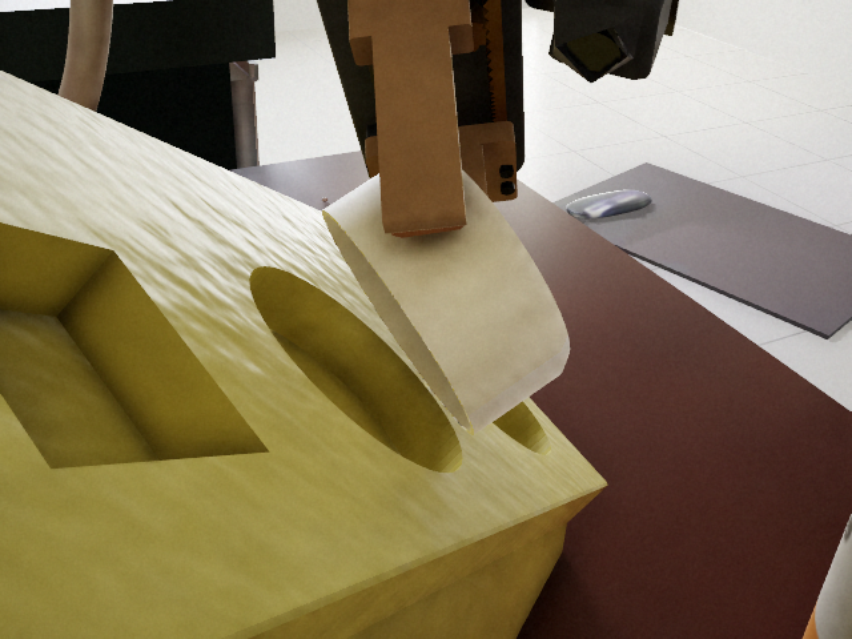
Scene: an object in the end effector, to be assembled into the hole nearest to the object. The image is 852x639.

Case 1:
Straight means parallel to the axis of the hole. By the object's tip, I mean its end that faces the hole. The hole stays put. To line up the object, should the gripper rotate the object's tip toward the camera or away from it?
Rotate the tip 17° away from the camera.
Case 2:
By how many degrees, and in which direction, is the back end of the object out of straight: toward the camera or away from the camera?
17°, away from the camera
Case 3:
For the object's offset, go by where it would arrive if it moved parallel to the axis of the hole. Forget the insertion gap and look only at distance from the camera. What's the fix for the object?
Move it away from the camera.
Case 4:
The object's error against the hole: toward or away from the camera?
Toward
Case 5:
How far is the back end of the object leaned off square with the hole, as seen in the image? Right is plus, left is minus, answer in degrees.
12°
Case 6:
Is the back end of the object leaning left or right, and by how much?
Right, 12°
